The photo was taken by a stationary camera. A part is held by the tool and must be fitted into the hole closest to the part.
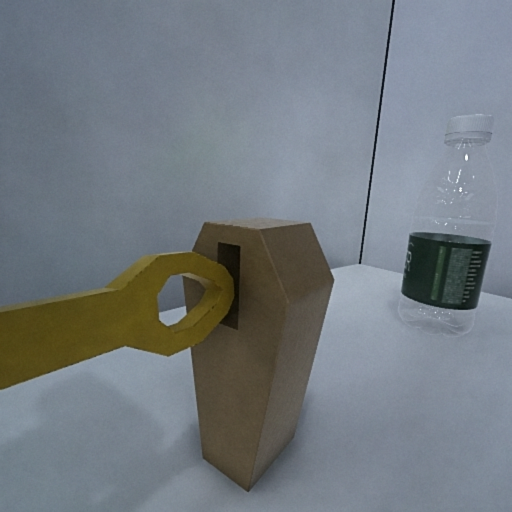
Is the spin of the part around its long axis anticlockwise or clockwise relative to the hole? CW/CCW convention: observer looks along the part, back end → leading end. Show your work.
Across its leading end, its midline runs from [224, 273] to [226, 300]
Matched to the hole, that would run from [226, 273] to [225, 300]
So it's rolled about 10° anticlockwise
=> Anticlockwise
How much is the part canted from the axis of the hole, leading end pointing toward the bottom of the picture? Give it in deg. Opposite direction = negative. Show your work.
Leading end at [225, 287]
50 mm back along its center line: [75, 326]
If it were straight, that would be at [76, 336]
The difference has a component of 9.9 px toward the top of the picture
At about 4.44 px/mm, that's 9.9 / 4.44 = 2.2 mm
Its back end leans asin(2.2 / 50) = 3° that way, so its leading end points toward the bottom of the picture
=> 3
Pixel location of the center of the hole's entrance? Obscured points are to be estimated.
[227, 286]
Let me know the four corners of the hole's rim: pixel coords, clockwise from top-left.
[217, 241], [240, 245], [238, 330], [216, 322]
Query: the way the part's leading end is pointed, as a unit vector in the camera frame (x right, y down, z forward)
[0.60, -0.10, 0.80]
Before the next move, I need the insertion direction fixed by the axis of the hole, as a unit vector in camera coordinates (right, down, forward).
[0.60, -0.14, 0.79]
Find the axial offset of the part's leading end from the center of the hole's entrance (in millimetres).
0.8 mm
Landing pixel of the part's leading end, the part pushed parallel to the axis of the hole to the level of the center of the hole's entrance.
[227, 286]
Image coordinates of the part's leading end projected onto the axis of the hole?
[226, 286]
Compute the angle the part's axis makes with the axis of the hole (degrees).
3 degrees
